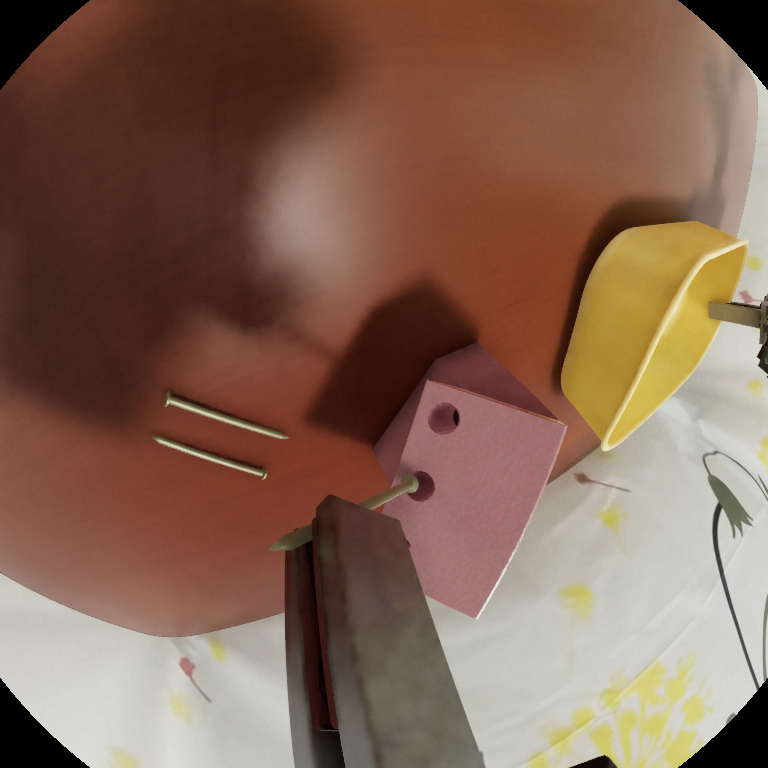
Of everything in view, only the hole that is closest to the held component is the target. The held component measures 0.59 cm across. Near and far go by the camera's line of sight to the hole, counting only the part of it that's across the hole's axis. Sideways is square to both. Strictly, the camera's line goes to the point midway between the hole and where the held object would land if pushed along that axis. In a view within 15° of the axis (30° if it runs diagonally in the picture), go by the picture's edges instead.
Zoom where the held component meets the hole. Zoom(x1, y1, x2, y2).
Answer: zoom(350, 440, 450, 540)
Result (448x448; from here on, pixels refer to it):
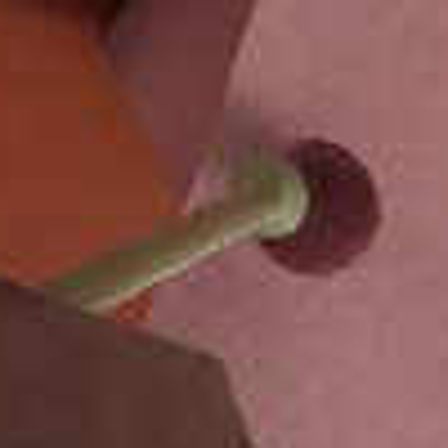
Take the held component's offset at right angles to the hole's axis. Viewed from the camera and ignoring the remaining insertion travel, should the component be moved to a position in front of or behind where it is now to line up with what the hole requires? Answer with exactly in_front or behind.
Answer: in_front
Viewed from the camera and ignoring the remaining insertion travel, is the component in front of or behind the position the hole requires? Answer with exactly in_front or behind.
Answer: behind
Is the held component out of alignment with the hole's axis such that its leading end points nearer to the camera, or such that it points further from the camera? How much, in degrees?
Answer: nearer, 1 degree
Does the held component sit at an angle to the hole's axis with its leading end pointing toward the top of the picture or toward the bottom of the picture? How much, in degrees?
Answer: up, 1 degree
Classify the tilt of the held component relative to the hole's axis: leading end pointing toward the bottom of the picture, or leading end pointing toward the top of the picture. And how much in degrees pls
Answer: up, 1 degree
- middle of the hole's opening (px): [311, 207]
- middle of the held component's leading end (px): [270, 194]
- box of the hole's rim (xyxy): [245, 138, 379, 275]
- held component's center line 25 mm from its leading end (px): [93, 285]
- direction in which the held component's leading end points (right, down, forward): [0.46, 0.06, 0.88]
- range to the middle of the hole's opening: 10.7 cm
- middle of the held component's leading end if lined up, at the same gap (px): [307, 209]
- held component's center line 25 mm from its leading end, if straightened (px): [93, 276]
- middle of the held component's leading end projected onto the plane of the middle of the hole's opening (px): [274, 192]
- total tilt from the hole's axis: 1 degree
